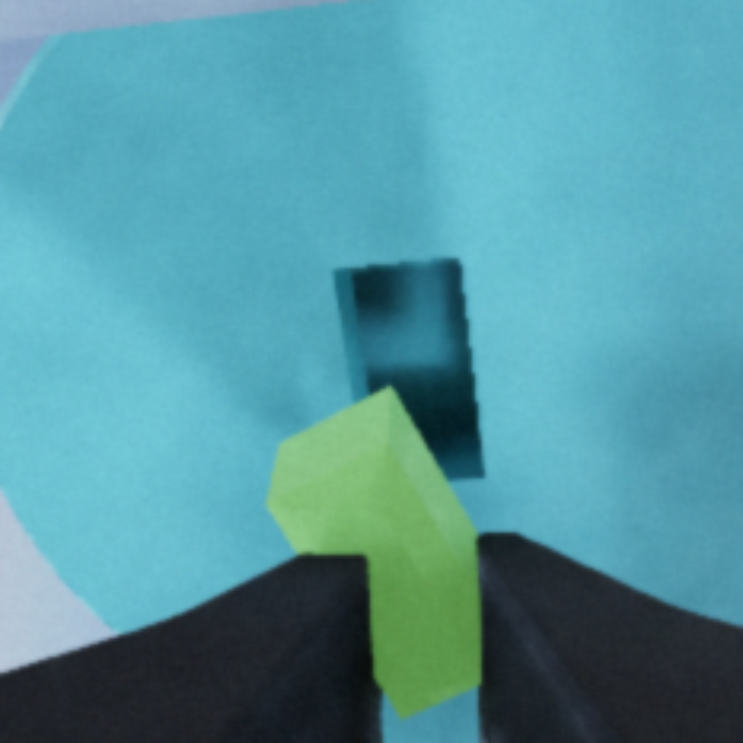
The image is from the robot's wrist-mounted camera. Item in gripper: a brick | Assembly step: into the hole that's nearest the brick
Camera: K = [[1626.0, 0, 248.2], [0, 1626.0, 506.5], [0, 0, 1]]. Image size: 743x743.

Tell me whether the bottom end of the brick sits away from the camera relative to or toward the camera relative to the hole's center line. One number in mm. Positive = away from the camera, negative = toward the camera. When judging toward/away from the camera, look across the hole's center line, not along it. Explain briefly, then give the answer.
Leading end at (397, 519), hole at (410, 376)
Gap along the axis ≈ 13.2 mm
Pushed straight in, it lands at (415, 424)
Its miss has a component of 46.4 px away from the camera
Scale that way ≈ 12.86 px/mm
Offset = 46.4 / 12.86 = 3.6 mm
So: 3.6
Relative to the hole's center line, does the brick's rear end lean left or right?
right
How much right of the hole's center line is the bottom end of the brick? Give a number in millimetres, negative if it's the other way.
0.9
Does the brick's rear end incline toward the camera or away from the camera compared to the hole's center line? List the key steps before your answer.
Leading end at (397, 519)
10 mm back along its center line: (394, 589)
If it were straight, that would be at (381, 605)
The difference has a component of 17.5 px toward the camera
At about 14.38 px/mm, that's 17.5 / 14.38 = 1.2 mm
Its rear end leans asin(1.2 / 10) = 7° that way, so its leading end points away from the camera
So: toward
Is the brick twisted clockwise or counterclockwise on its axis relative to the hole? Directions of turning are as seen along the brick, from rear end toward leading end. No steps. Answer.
counterclockwise
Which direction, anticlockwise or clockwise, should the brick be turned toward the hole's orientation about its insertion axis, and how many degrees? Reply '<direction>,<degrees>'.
clockwise,22
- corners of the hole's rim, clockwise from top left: (332, 269), (459, 256), (485, 478), (366, 486)
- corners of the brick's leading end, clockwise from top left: (279, 443), (391, 385), (512, 593), (403, 644)
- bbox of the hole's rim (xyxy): [332, 256, 485, 486]
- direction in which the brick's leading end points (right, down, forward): [0.10, -0.40, 0.91]
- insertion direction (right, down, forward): [0.17, -0.50, 0.85]
